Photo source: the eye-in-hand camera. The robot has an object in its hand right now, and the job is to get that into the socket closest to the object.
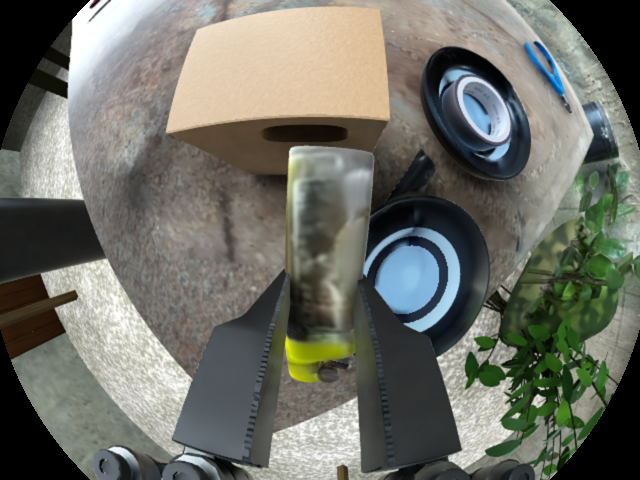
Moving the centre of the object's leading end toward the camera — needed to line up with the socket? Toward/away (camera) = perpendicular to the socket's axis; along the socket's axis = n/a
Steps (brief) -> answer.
Leading end at [330, 148], socket at [303, 134]
Gap along the axis ≈ 5.2 mm
Pushed straight in, it lands at [331, 132]
Its miss has a component of 3.1 px toward the camera
Scale that way ≈ 1.2 px/mm
Offset = 3.1 / 1.2 = 2.6 mm
Answer: No

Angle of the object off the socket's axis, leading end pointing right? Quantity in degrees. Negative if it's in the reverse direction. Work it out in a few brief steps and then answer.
Leading end at [330, 148]
50 mm back along its center line: [322, 306]
If it were straight, that would be at [322, 317]
The difference has a component of 0.7 px right
At about 3.14 px/mm, that's 0.7 / 3.14 = 0.2 mm
Its rear end leans asin(0.2 / 50) = 0° that way
Answer: 0

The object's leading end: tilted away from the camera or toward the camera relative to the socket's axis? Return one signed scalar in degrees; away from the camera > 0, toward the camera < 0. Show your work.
If it were straight, the object would be seen about 72° from end-on
It's seen about 80° from end-on
Its rear end leans 80 - 72 = 8° away from the camera, so its leading end points toward the camera
Answer: -8

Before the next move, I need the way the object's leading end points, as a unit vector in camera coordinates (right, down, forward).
[0.05, -0.97, -0.23]

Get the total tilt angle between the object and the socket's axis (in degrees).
8
